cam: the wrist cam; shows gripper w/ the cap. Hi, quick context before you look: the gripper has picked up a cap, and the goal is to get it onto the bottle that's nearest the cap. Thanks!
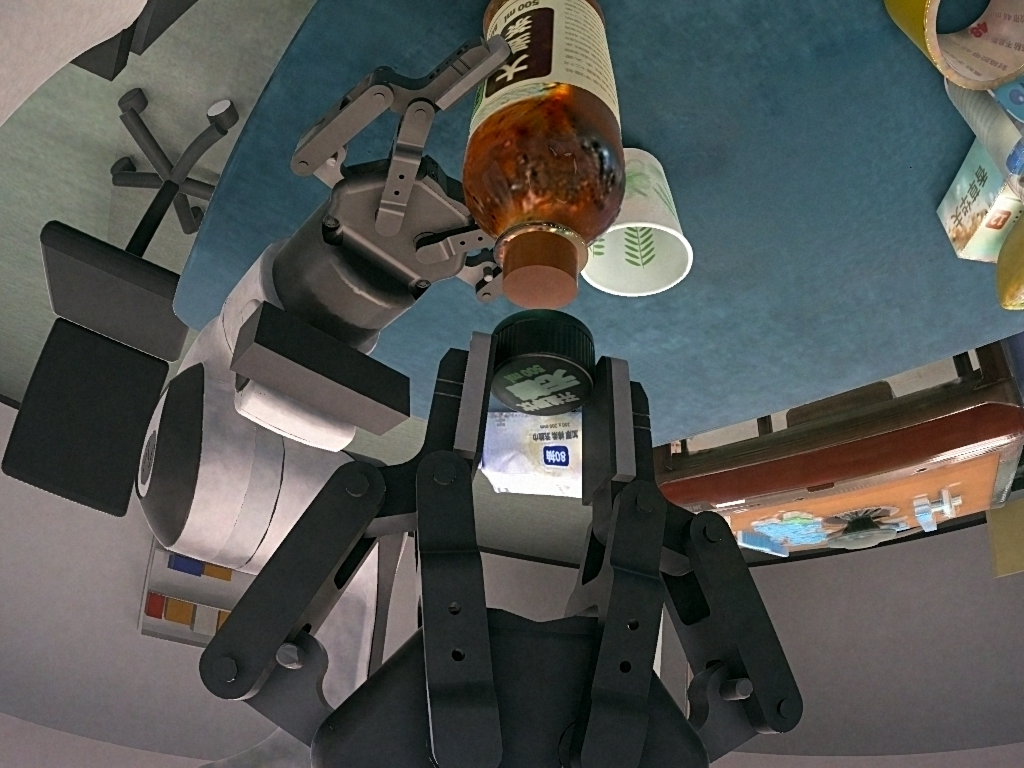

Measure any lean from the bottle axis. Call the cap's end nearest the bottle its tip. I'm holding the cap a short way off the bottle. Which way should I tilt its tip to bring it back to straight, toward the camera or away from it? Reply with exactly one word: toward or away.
toward
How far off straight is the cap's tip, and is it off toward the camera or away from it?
10°, away from the camera
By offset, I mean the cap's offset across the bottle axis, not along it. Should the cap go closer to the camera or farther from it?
Farther
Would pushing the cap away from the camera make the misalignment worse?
No
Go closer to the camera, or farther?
Farther.
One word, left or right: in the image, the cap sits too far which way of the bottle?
right
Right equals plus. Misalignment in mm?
2.0 mm
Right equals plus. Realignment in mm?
-2.0 mm
